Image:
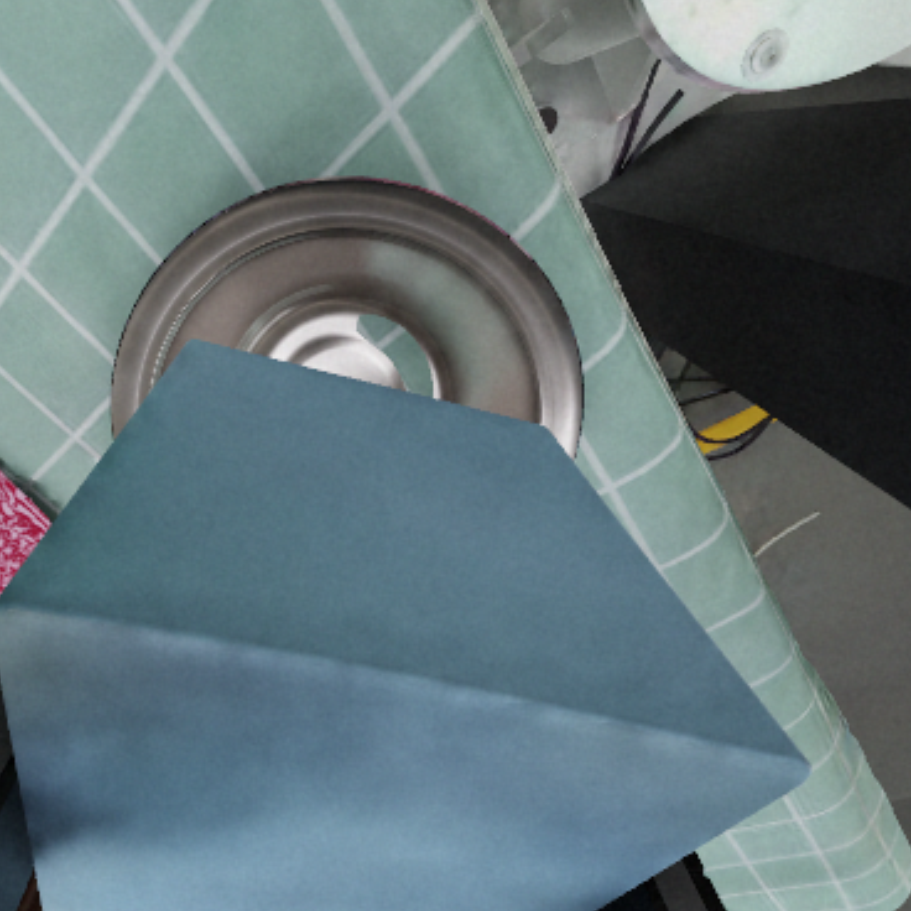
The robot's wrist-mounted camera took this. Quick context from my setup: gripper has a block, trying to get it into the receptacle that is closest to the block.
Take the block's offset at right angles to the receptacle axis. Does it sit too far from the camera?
No.
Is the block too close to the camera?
Yes.
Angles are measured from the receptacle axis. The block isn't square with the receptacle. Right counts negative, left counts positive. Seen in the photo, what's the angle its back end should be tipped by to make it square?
3°
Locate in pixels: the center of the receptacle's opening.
[334, 461]
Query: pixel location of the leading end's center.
[324, 539]
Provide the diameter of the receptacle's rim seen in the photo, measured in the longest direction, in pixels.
459
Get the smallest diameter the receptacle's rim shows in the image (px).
431
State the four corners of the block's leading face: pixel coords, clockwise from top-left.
[185, 334], [556, 426], [414, 671], [158, 620]
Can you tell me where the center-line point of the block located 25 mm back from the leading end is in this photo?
[323, 618]
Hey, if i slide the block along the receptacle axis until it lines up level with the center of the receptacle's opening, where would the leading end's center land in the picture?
[334, 443]
